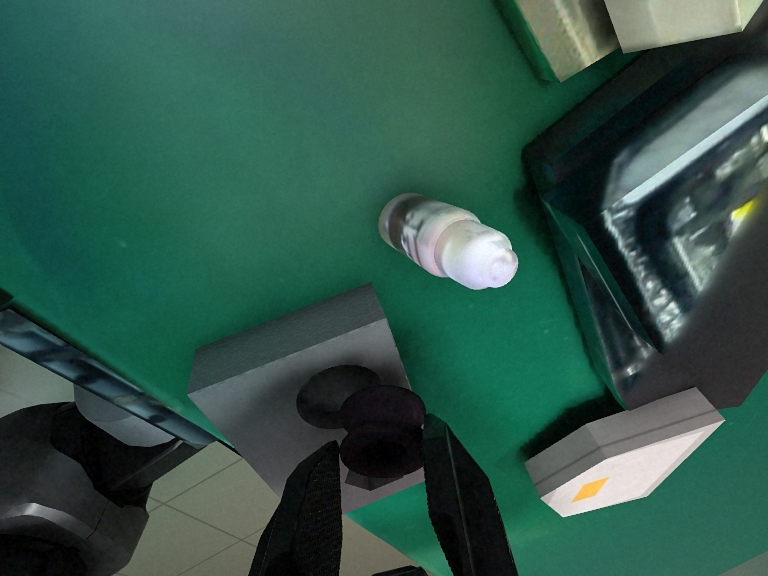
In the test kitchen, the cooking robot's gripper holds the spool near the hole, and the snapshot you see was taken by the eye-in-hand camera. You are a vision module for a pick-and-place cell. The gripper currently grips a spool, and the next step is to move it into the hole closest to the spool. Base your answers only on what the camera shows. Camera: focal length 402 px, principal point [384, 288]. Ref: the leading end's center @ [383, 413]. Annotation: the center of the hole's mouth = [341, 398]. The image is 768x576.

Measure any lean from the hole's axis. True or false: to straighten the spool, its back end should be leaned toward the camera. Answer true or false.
true

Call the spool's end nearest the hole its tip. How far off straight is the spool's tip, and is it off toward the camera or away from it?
2°, toward the camera

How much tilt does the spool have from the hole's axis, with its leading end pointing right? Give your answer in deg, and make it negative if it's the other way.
+12
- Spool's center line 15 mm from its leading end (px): [385, 450]
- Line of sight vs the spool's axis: 54 deg
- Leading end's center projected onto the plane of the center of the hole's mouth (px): [374, 386]
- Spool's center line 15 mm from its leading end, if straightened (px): [393, 447]
